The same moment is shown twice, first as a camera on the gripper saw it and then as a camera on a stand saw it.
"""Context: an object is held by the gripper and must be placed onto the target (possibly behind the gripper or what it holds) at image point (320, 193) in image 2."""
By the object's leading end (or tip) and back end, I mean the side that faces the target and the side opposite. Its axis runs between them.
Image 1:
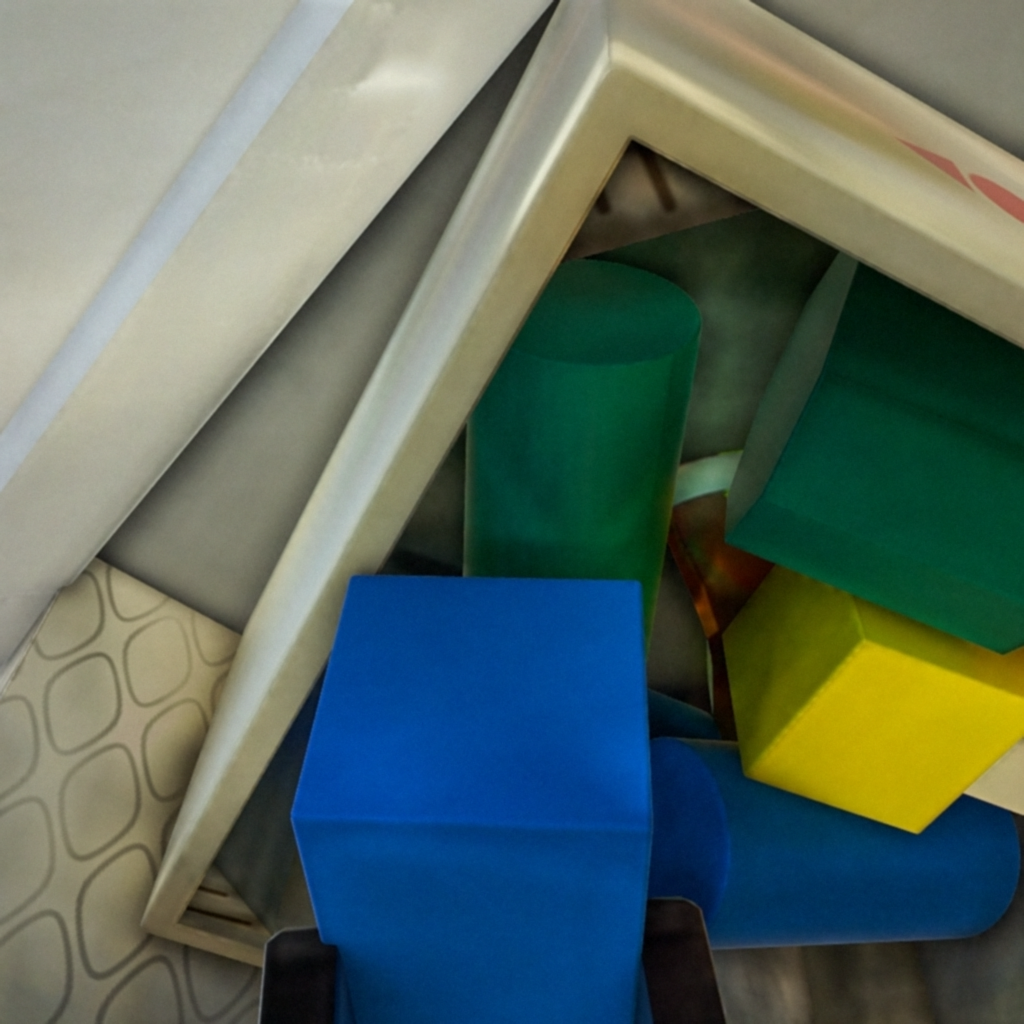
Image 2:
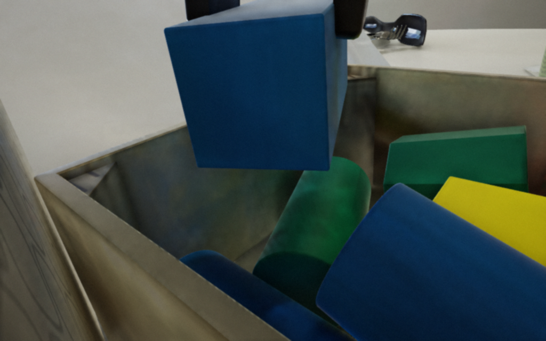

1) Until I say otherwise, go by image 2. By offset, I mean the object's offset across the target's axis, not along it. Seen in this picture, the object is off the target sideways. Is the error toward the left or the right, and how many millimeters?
Toward the left, 8.5 mm

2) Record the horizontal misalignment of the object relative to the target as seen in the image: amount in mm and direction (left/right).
8.5 mm left

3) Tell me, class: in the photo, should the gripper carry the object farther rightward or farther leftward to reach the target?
It should carry it farther rightward.

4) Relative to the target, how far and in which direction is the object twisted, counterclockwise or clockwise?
It's twisted 3.7° counterclockwise.

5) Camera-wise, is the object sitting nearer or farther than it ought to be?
nearer

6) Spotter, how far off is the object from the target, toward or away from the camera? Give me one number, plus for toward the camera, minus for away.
+5.4 mm

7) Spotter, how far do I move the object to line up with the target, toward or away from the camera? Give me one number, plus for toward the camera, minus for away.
-5.4 mm

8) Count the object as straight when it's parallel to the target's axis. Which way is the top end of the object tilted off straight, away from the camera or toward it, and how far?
Toward the camera, 1.9 degrees

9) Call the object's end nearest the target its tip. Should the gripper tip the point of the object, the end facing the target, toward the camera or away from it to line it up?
Toward the camera
